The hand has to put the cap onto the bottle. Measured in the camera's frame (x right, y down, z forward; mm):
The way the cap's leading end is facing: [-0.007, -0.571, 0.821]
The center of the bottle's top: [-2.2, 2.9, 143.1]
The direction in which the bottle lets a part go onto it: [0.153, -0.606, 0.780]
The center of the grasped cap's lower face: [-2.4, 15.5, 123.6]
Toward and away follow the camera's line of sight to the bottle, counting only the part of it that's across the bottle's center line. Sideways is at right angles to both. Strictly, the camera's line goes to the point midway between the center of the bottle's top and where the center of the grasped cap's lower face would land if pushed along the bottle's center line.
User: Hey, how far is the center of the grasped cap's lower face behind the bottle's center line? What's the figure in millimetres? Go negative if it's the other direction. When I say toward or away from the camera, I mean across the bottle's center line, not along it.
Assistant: -2.7
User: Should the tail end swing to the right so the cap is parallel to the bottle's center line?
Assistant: No
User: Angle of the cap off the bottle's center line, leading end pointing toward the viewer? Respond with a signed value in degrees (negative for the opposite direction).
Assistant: -5
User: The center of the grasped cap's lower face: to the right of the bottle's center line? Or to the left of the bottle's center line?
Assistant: Right
